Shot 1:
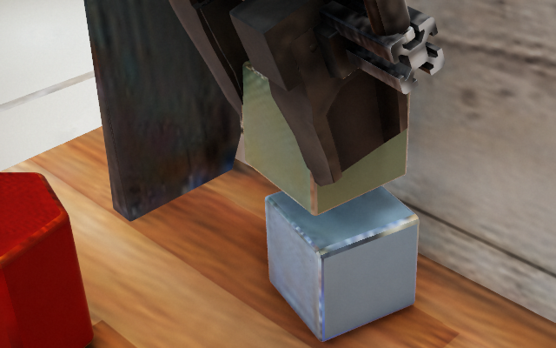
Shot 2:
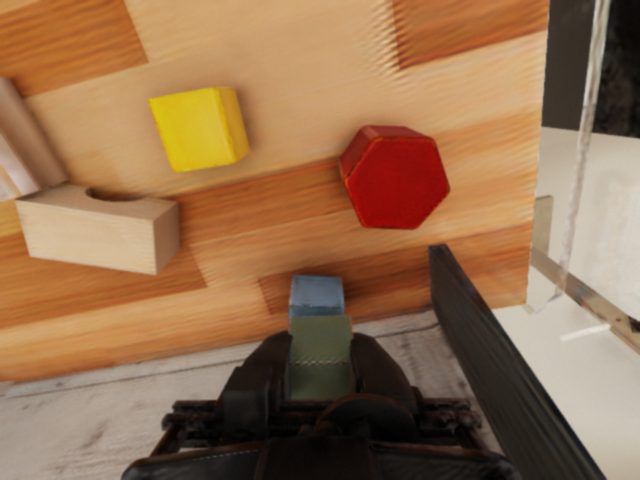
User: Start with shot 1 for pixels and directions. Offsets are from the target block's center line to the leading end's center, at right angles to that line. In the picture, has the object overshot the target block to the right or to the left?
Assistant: It has overshot to the left.
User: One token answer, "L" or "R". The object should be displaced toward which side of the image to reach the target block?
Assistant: R
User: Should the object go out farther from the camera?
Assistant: No
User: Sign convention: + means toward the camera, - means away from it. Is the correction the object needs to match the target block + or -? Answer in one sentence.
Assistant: The correction is +.
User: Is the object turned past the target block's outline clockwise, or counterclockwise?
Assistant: counterclockwise
